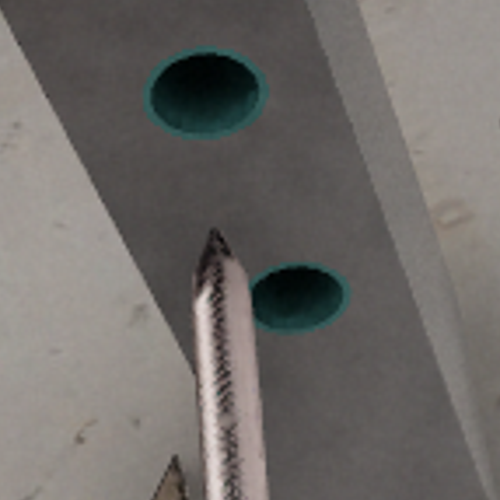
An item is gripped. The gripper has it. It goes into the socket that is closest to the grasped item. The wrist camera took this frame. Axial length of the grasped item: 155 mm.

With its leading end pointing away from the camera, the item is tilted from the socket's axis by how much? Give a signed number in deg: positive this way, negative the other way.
-13
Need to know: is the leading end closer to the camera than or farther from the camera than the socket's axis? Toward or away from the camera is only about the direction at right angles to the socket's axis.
farther
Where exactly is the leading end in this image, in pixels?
(215, 231)
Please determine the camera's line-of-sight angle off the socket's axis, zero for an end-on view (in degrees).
40°
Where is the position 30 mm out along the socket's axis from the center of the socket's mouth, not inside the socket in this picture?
(226, 373)
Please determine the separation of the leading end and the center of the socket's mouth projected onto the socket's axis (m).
0.0136 m
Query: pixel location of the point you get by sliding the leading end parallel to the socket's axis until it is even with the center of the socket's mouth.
(206, 115)
